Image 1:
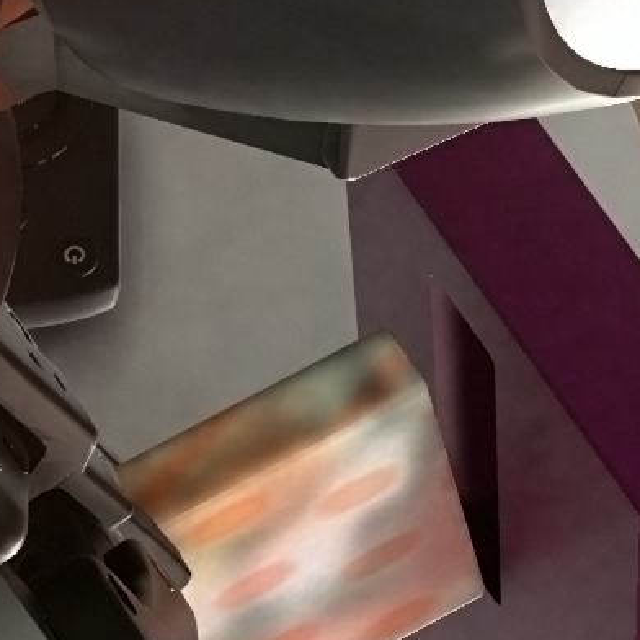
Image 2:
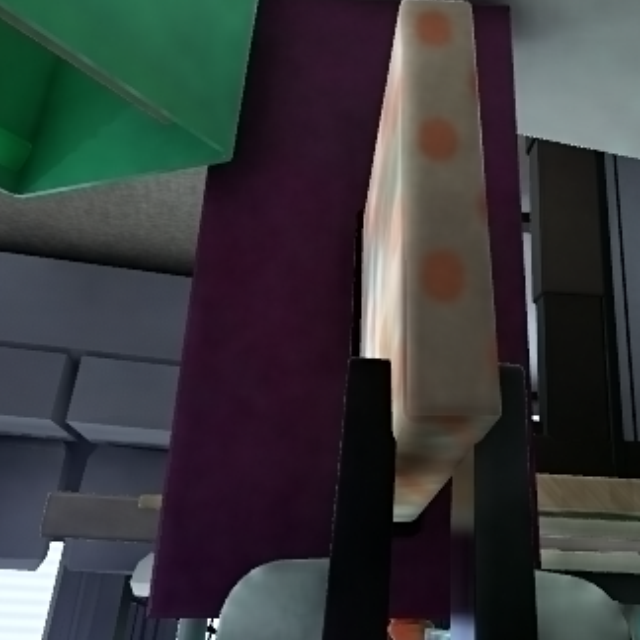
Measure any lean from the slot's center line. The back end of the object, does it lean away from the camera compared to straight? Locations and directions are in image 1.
Yes
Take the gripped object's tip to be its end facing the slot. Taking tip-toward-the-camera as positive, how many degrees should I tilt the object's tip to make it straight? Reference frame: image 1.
-7 degrees
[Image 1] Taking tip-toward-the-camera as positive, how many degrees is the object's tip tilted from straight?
7 degrees
